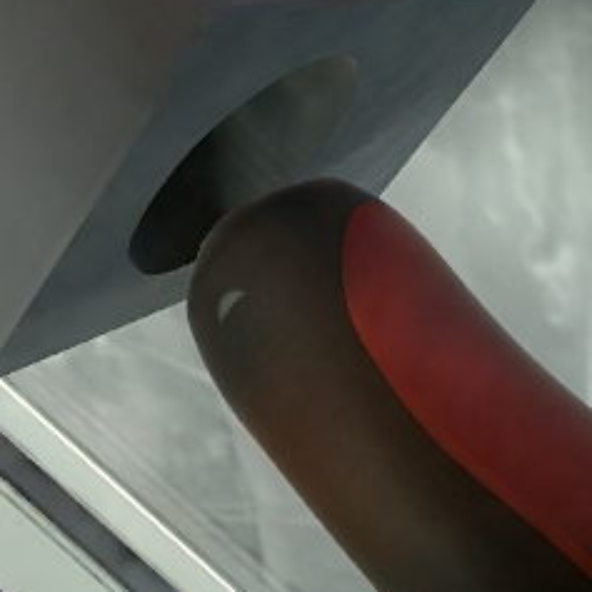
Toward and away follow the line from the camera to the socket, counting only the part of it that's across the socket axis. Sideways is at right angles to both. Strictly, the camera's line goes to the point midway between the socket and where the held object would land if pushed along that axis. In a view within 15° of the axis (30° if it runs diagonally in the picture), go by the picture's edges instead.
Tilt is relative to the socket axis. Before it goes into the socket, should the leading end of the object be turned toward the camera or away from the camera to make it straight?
away

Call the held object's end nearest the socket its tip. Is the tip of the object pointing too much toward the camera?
Yes

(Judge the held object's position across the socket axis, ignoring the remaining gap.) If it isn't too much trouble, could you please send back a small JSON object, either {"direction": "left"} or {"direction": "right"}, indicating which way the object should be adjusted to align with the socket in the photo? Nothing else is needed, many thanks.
{"direction": "right"}

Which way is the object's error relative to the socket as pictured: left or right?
Left

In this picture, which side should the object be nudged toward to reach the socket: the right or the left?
It should be nudged toward the right.
